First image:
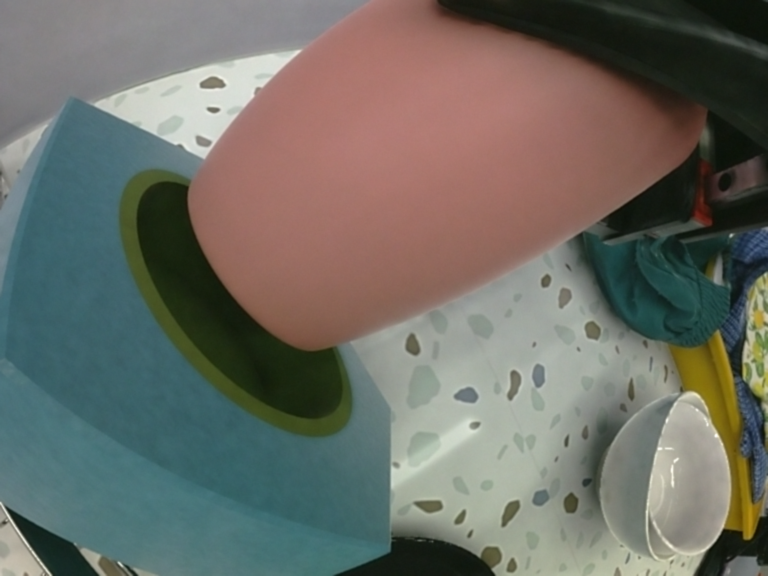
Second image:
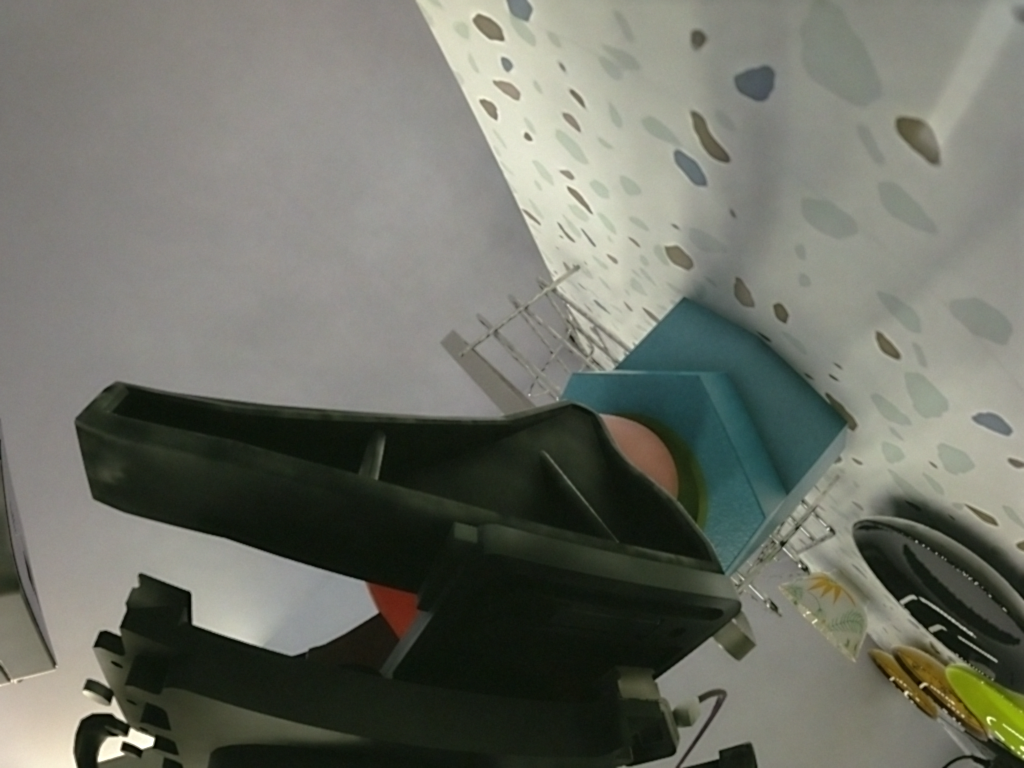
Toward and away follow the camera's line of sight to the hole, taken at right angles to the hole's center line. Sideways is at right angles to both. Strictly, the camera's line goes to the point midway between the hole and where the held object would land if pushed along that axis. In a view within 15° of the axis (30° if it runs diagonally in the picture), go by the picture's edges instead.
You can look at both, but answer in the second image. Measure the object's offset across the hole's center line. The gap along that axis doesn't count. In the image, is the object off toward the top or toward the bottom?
Top
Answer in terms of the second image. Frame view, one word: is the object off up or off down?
up
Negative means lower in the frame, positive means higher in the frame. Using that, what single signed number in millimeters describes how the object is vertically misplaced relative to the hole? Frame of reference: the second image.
+8 mm
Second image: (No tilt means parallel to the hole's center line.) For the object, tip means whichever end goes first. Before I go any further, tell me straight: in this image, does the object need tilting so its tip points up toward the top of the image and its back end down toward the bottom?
No
